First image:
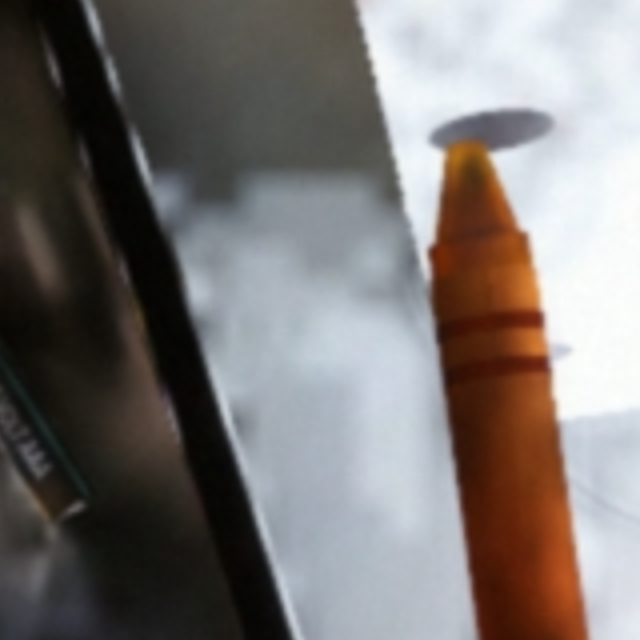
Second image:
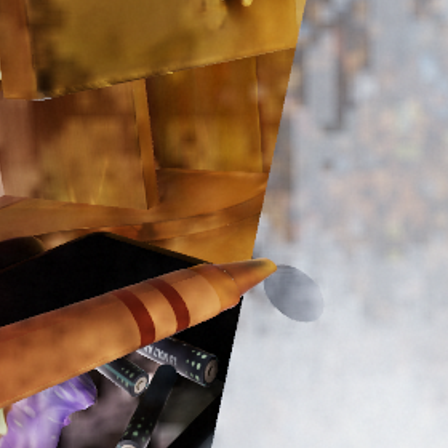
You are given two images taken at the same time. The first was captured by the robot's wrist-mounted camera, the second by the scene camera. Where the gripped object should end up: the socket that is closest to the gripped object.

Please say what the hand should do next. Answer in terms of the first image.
Tilt the gripped object's back end 14° toward the camera, pivoting on its leading end. Move the gripped object 3.1 mm right and 3.8 mm away from the camera. Then guide it straight in.
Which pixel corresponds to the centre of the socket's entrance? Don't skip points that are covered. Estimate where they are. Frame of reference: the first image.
(491, 131)
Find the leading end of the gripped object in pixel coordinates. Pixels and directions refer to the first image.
(464, 143)
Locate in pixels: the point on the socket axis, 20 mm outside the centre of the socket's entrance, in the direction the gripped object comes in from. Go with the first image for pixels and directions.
(516, 292)
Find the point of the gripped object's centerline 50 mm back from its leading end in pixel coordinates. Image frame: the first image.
(528, 601)
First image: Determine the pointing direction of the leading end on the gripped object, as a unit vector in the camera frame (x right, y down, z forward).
[-0.14, -0.99, 0.07]
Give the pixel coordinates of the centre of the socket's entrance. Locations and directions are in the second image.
(291, 292)
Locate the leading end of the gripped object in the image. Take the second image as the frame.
(269, 264)
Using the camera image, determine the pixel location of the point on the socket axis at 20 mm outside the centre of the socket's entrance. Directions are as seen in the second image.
(195, 304)
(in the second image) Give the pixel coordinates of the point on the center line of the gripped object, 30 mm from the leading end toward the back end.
(88, 331)
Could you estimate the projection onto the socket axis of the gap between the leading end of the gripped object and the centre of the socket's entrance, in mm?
3.4 mm
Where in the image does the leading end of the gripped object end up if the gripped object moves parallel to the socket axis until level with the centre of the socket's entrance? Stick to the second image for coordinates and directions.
(283, 263)
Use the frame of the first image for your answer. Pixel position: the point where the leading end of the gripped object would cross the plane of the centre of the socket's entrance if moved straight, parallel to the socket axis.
(460, 116)
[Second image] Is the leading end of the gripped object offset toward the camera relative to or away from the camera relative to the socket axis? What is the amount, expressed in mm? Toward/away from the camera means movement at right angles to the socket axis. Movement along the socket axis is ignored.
Away, 1.4 mm
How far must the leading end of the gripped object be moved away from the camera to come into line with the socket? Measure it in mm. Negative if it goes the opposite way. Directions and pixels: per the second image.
-1.4
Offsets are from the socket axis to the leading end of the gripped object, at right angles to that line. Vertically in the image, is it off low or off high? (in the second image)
High
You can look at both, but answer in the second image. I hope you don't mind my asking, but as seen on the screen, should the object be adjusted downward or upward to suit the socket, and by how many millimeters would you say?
Downward, 4.7 mm
